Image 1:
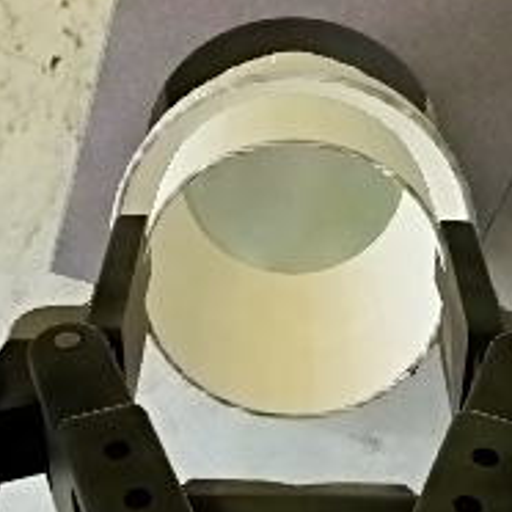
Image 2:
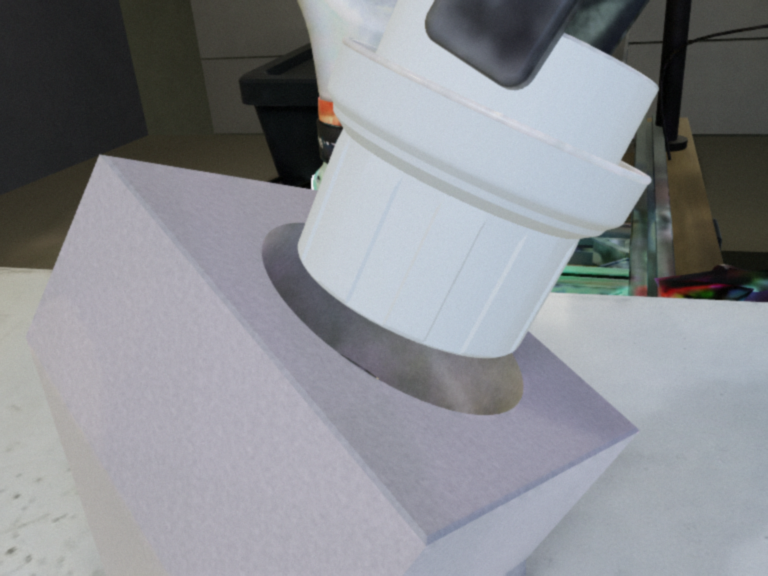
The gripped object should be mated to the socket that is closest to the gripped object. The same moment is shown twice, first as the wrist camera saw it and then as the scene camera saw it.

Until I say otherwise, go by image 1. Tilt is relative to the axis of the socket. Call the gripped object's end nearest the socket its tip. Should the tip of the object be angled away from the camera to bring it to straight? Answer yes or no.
no
